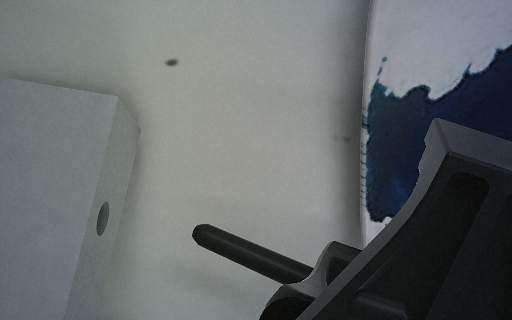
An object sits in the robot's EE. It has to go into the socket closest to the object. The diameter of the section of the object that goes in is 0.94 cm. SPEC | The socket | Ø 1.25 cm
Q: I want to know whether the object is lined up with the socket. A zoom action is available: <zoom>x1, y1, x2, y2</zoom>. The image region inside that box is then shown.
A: <zoom>60, 40, 340, 320</zoom>
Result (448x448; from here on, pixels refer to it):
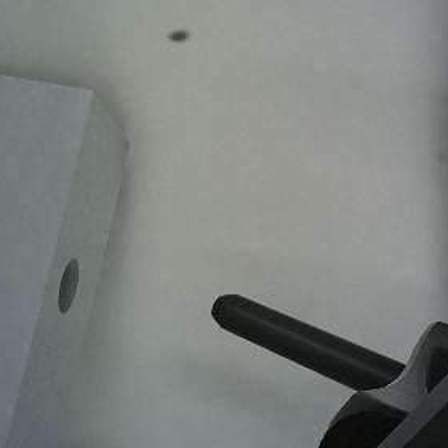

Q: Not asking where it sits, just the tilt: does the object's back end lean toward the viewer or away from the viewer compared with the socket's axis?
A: toward

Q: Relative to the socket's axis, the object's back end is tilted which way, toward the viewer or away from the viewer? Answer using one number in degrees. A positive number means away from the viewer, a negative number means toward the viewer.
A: -5

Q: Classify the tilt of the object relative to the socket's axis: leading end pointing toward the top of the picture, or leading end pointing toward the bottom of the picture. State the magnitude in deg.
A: 13 degrees up

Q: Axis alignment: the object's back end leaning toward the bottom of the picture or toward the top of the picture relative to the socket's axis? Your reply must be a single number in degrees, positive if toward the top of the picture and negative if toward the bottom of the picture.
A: -13
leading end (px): [213, 304]
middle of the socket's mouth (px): [68, 286]
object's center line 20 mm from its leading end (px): [295, 340]
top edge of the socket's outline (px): [74, 258]
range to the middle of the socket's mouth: 21.4 cm
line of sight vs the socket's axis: 73 degrees

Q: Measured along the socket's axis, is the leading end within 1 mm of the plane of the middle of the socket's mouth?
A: no
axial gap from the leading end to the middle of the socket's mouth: 33.0 mm
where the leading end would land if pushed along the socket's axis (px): [70, 278]
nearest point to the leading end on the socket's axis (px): [212, 311]
